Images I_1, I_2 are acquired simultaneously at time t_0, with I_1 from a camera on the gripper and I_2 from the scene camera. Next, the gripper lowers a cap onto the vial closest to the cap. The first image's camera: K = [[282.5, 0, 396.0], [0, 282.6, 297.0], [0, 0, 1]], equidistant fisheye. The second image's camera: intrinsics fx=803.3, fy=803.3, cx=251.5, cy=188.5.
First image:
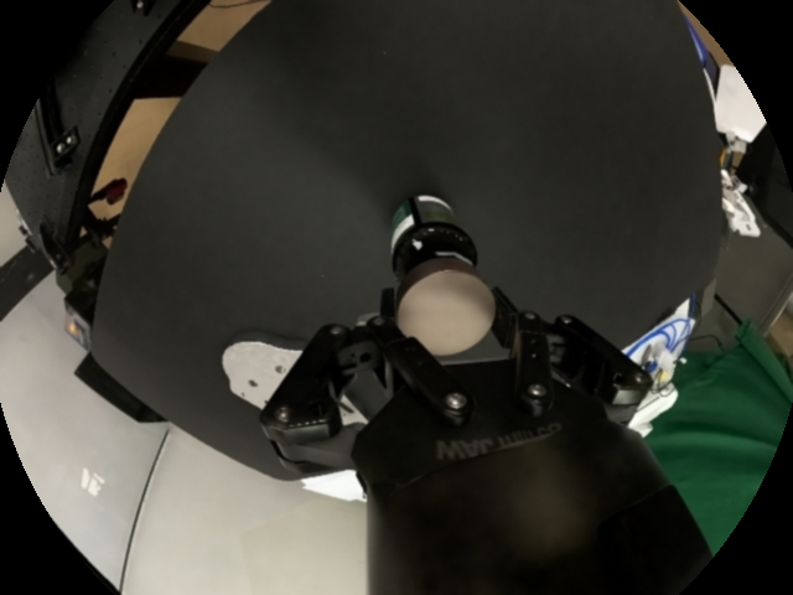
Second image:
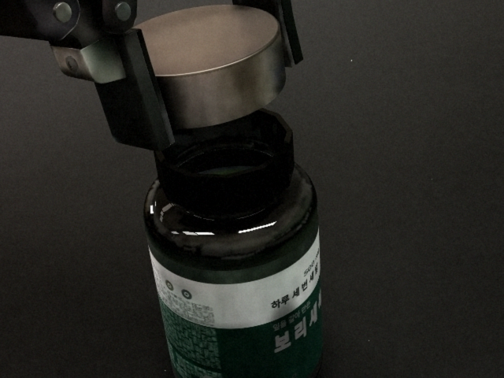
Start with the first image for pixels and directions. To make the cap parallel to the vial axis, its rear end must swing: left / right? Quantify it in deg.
1.2 degrees left
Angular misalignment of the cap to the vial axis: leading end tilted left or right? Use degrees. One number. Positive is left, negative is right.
1.2
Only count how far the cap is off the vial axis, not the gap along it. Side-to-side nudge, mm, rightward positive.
3 mm
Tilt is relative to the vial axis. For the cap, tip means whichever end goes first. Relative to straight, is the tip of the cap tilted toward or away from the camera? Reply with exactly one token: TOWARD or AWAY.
AWAY
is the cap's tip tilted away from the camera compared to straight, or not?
yes
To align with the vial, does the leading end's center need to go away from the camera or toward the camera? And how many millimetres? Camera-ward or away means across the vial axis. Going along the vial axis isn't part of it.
3 mm away
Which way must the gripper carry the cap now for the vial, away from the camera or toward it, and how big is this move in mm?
Away from the camera, 3 mm.
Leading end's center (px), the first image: (442, 300)
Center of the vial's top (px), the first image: (442, 284)
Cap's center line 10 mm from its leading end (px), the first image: (445, 309)
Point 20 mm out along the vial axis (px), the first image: (447, 302)
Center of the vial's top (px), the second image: (222, 137)
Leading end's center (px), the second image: (204, 88)
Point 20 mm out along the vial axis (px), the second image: (216, 86)
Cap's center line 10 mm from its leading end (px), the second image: (198, 60)
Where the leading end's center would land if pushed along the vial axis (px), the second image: (210, 140)
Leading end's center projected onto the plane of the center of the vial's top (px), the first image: (437, 281)
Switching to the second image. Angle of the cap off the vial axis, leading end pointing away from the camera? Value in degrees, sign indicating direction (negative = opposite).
-3.2
